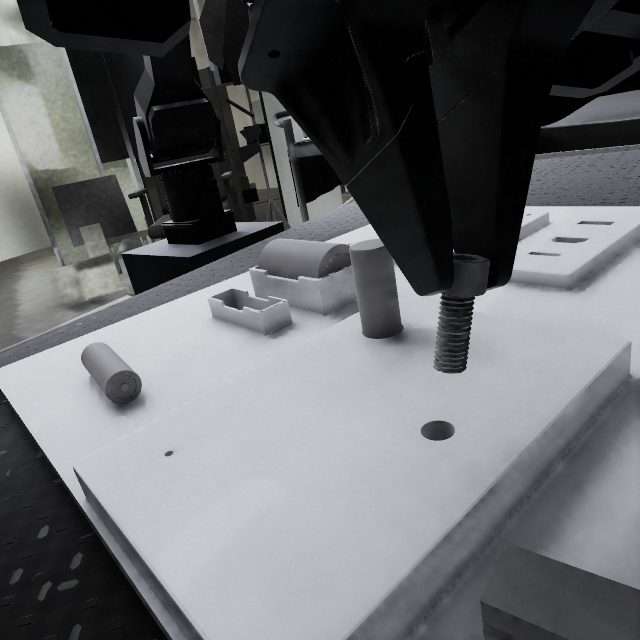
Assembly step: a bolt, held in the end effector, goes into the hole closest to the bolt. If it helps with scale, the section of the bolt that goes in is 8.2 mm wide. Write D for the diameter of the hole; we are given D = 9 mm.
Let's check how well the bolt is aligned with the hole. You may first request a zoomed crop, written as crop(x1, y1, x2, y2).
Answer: crop(350, 240, 590, 480)
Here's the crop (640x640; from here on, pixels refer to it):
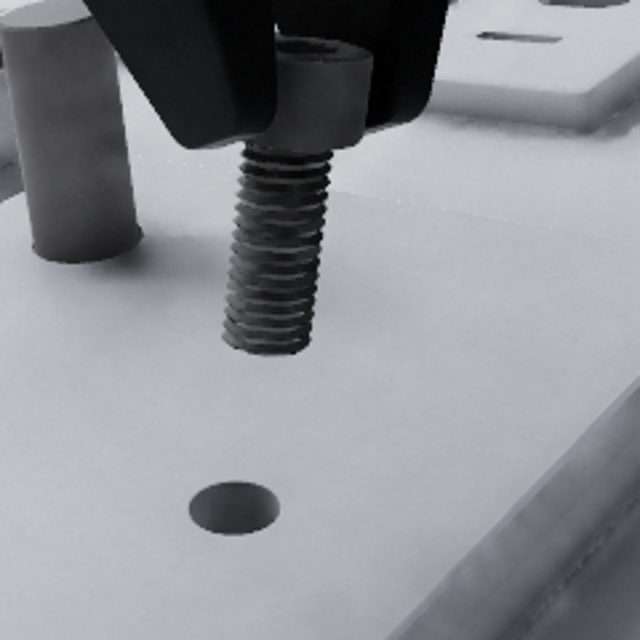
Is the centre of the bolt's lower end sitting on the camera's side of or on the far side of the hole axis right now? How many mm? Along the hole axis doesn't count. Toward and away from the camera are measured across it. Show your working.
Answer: Bottom at [265, 341], hole at [234, 506]
Gap along the axis ≈ 19.3 mm
Pushed straight in, it lands at [281, 510]
Its miss has a component of 5.7 px towards the camera
Scale that way ≈ 5.92 px/mm
Offset = 5.7 / 5.92 = 1.0 mm
=> 1.0 mm to the camera's side
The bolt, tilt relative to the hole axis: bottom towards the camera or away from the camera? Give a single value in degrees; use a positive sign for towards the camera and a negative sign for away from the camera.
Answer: 7
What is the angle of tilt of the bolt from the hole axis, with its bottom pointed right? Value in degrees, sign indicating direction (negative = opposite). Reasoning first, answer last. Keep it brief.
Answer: Bottom at [265, 341]
20 mm back along its center line: [288, 137]
If it were straight, that would be at [247, 145]
The difference has a component of 42.8 px right
At about 11.46 px/mm, that's 42.8 / 11.46 = 3.7 mm
Its rear end leans asin(3.7 / 20) = 11° that way, so its bottom points left
=> -11
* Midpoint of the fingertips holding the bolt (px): [307, 137]
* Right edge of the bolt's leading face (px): [310, 345]
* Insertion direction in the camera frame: [0.18, 0.91, 0.37]
